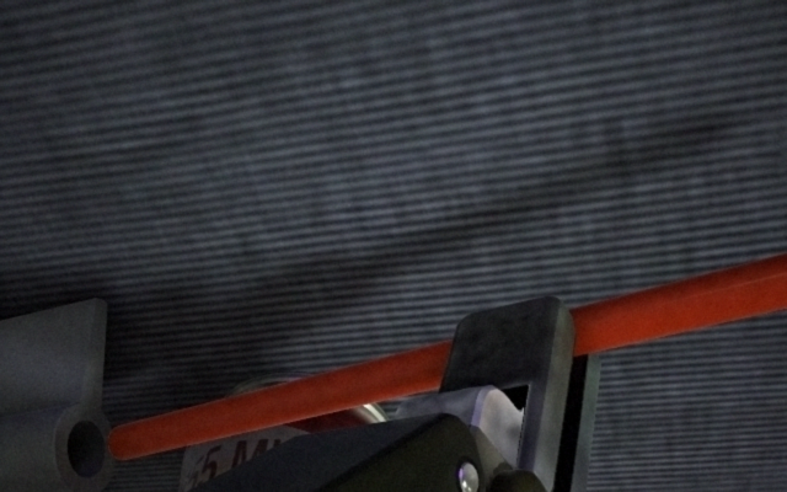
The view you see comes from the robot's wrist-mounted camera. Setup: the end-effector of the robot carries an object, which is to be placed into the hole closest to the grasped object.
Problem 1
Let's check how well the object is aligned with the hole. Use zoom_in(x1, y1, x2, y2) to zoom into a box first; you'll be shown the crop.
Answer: zoom_in(40, 262, 270, 492)
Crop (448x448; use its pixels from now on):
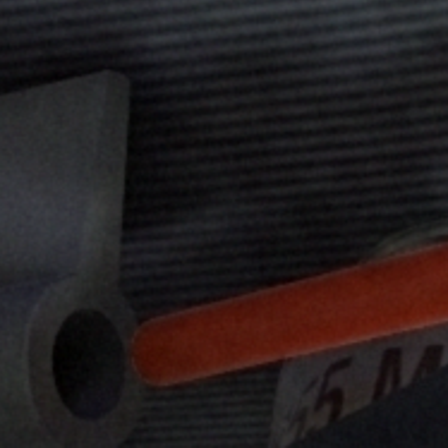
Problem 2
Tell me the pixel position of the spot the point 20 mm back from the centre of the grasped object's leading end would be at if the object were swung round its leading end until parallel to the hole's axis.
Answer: [294, 328]
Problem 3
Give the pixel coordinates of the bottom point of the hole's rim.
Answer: [96, 420]
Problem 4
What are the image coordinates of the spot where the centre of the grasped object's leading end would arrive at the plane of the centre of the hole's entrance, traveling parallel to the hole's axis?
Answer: [101, 362]
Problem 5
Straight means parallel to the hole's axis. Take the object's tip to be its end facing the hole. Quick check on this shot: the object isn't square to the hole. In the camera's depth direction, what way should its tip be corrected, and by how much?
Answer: Toward the camera, 13°
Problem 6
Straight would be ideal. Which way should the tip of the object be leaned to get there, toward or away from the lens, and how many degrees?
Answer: Toward the lens, 13°
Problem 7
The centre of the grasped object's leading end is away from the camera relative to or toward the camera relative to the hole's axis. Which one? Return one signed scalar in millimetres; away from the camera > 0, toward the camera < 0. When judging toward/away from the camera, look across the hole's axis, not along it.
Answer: 2.2
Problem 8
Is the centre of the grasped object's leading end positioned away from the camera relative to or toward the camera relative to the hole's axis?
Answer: away
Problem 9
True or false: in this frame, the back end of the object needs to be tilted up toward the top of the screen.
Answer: False
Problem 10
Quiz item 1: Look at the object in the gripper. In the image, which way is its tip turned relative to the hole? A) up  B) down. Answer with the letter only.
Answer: B
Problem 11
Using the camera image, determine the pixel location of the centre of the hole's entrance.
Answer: [90, 364]
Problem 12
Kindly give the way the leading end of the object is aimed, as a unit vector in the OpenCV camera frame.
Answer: [-0.83, 0.28, 0.48]
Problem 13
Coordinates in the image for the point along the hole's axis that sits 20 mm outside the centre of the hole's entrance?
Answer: [224, 340]
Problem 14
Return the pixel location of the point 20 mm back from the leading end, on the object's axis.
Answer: [269, 325]
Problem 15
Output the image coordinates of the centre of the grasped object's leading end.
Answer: [157, 352]
